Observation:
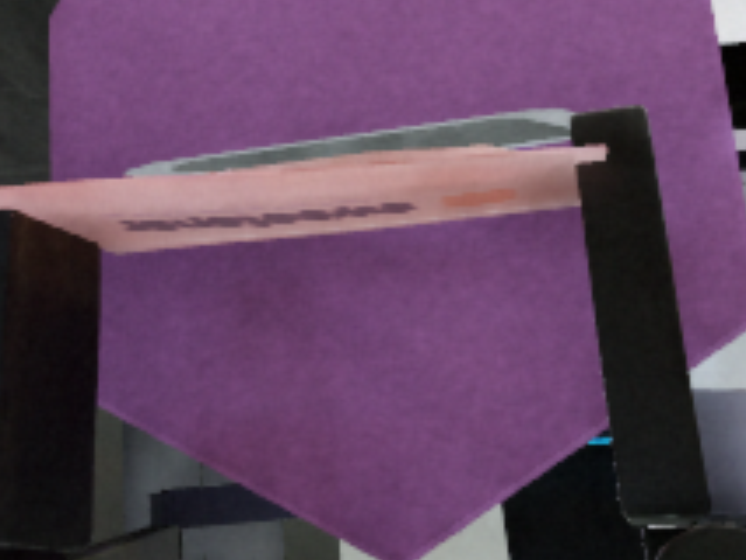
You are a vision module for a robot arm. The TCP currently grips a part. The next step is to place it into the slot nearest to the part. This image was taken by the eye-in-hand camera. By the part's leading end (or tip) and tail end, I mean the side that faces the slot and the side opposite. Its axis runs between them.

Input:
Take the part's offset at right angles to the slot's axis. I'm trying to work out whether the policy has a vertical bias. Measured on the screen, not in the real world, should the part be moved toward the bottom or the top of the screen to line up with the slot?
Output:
Top

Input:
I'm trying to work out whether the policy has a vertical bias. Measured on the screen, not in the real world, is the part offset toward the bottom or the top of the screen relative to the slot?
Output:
Bottom

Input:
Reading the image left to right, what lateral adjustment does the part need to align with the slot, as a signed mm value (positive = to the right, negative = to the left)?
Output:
-3.9 mm
